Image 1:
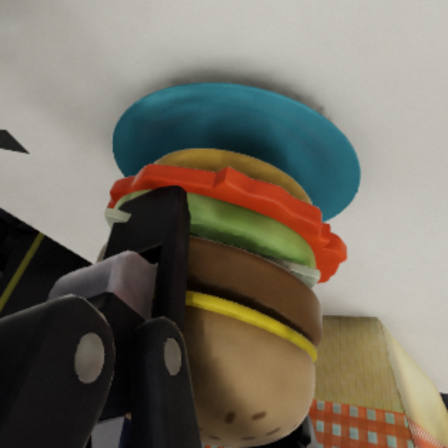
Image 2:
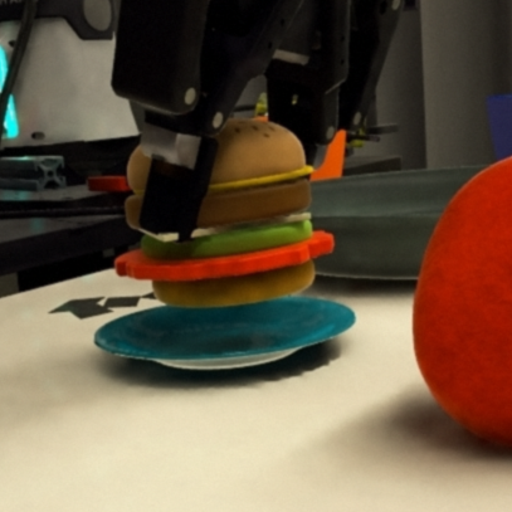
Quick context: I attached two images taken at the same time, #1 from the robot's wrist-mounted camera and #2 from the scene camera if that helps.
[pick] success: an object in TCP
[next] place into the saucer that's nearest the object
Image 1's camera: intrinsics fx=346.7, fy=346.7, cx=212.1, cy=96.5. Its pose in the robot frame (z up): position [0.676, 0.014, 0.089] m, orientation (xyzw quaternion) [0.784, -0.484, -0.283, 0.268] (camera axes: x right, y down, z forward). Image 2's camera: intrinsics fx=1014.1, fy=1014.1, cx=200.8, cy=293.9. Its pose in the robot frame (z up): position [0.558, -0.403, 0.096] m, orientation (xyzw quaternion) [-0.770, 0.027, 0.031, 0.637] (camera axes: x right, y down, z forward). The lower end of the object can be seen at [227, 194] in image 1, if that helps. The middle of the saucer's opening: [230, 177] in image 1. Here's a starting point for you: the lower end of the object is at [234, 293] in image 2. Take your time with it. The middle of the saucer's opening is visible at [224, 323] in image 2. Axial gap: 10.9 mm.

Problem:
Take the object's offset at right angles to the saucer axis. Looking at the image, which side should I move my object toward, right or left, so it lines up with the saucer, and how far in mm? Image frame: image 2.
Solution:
Left, 4.8 mm
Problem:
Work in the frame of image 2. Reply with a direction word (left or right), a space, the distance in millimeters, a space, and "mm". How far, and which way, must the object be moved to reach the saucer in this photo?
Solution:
left 4.8 mm
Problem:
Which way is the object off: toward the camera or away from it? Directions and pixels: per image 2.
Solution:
Away from the camera, 1.8 mm.
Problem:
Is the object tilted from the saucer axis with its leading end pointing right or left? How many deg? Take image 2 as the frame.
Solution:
Right, 1 degree
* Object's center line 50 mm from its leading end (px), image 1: [193, 358]
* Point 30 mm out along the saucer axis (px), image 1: [217, 252]
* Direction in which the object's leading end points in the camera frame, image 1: [0.21, -0.70, 0.69]
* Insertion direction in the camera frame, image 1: [0.18, -0.69, 0.70]
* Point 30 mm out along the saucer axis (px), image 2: [217, 245]
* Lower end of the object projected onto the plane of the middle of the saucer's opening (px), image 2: [236, 321]
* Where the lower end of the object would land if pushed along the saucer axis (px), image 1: [231, 170]
